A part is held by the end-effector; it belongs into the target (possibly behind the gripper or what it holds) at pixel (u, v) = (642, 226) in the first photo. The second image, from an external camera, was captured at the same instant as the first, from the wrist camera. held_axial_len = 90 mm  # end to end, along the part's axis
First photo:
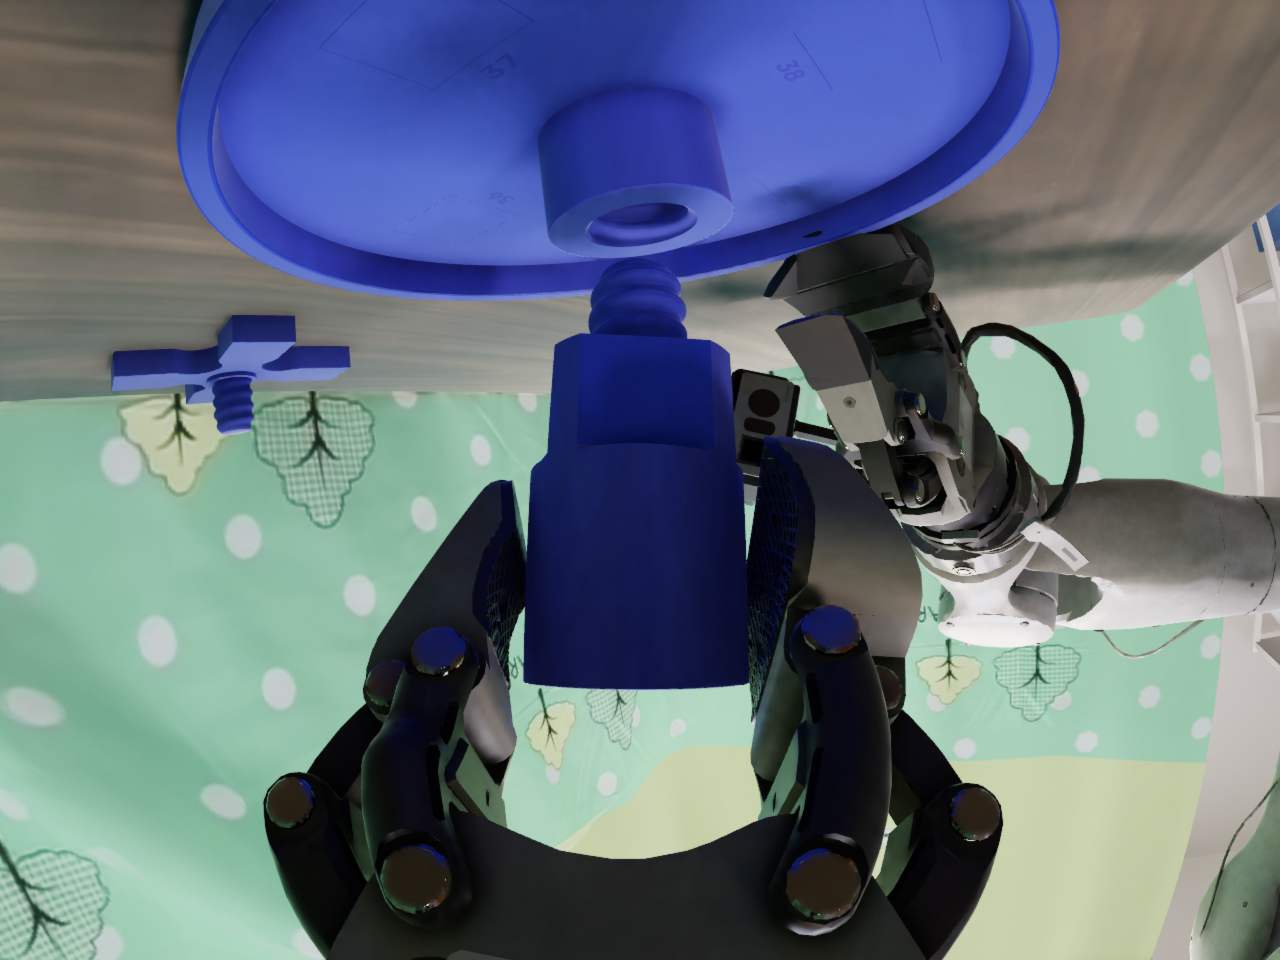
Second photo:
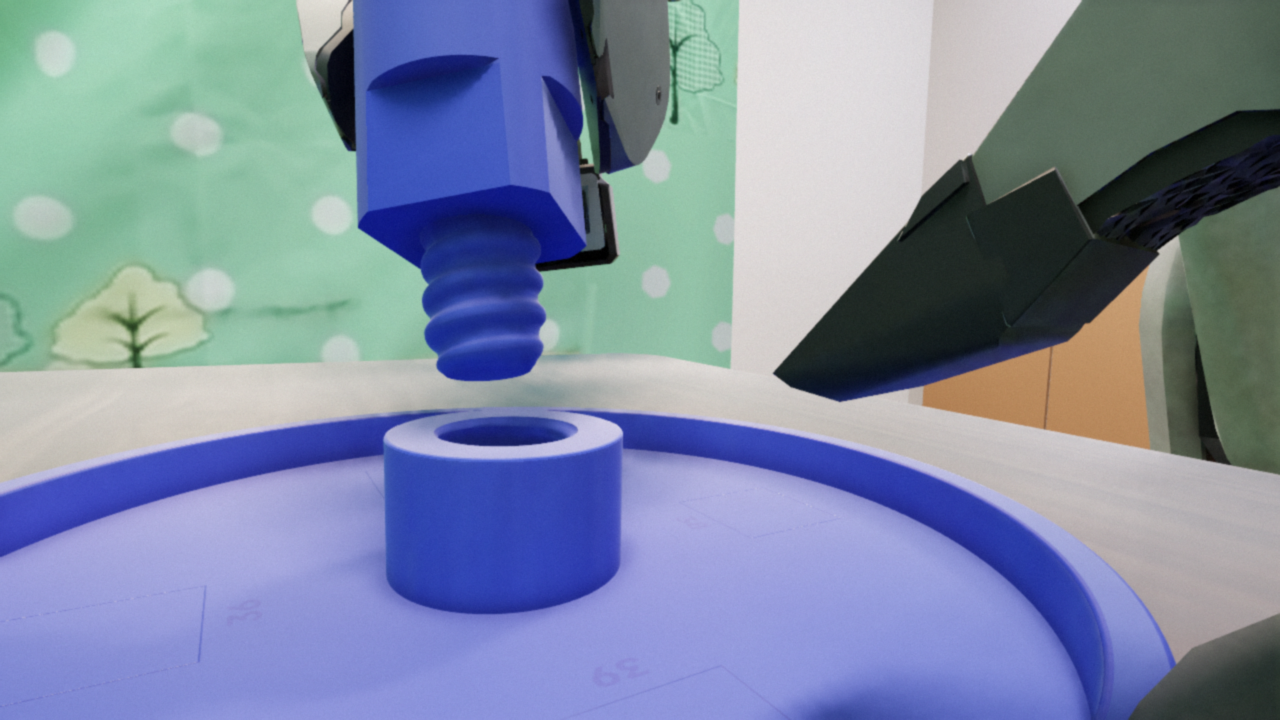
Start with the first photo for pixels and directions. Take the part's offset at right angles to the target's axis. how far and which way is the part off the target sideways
2.9 mm left
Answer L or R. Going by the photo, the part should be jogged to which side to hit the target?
R
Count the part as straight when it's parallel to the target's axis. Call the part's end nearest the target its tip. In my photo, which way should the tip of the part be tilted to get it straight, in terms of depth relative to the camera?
Toward the camera
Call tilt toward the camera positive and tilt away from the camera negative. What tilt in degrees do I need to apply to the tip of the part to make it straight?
+18°
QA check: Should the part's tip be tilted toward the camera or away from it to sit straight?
The tip should be tilted 18° toward the camera.
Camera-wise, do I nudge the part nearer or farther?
nearer
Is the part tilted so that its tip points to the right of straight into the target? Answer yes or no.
yes
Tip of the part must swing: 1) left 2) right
1
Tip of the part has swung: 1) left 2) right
2
